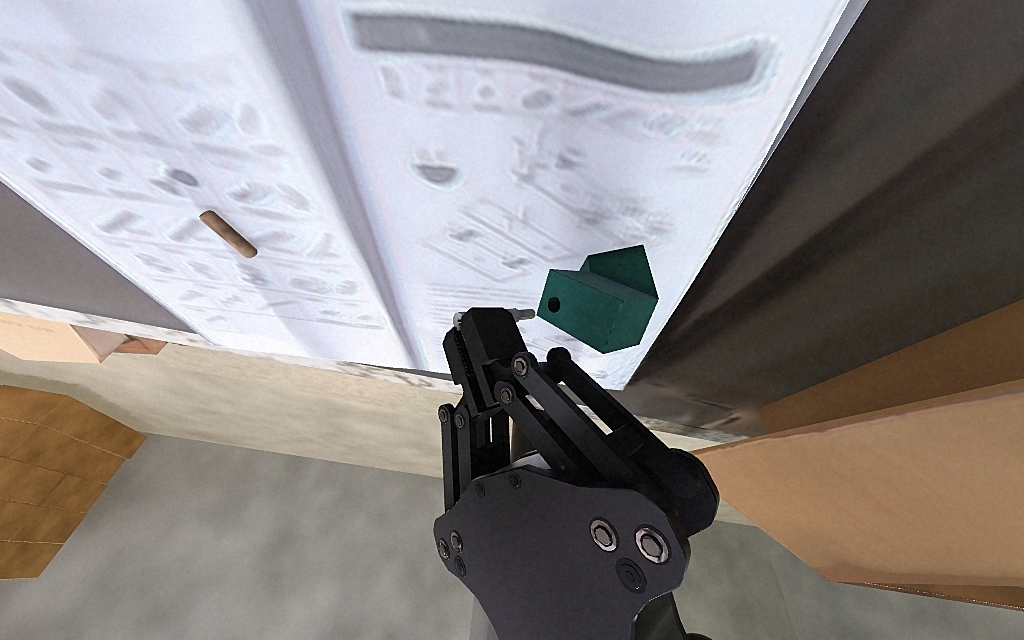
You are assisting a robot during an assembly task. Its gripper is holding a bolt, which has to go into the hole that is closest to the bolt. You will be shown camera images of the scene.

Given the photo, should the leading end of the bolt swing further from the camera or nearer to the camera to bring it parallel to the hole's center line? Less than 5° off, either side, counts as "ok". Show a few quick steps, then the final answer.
Leading end at (531, 313)
10 mm back along its center line: (515, 315)
If it were straight, that would be at (514, 315)
The difference has a component of 0.5 px nearer to the camera
At about 1.72 px/mm, that's 0.5 / 1.72 = 0.3 mm
Its tail end leans asin(0.3 / 10) = 2° that way, so its leading end points further from the camera
Final answer: ok

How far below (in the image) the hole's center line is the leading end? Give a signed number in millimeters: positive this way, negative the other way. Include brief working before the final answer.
Leading end at (531, 313), hole at (553, 304)
Gap along the axis ≈ 17.4 mm
Pushed straight in, it lands at (557, 311)
Its miss has a component of 7.3 px toward the bottom of the picture
Scale that way ≈ 2.15 px/mm
Offset = 7.3 / 2.15 = 3.4 mm
Final answer: 3.4

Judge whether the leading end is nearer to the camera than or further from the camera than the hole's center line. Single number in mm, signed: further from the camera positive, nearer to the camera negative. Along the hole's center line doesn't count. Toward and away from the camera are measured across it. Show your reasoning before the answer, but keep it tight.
Leading end at (531, 313), hole at (553, 304)
Gap along the axis ≈ 17.4 mm
Pushed straight in, it lands at (557, 311)
Its miss has a component of 3.1 px nearer to the camera
Scale that way ≈ 1.69 px/mm
Offset = 3.1 / 1.69 = 1.8 mm
Final answer: -1.8

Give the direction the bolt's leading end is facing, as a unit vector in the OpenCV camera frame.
[0.70, -0.08, 0.71]

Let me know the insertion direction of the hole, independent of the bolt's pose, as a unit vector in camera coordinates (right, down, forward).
[0.73, -0.07, 0.68]

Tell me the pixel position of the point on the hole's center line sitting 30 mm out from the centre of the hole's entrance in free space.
(506, 307)

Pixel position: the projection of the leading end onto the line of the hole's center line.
(528, 306)
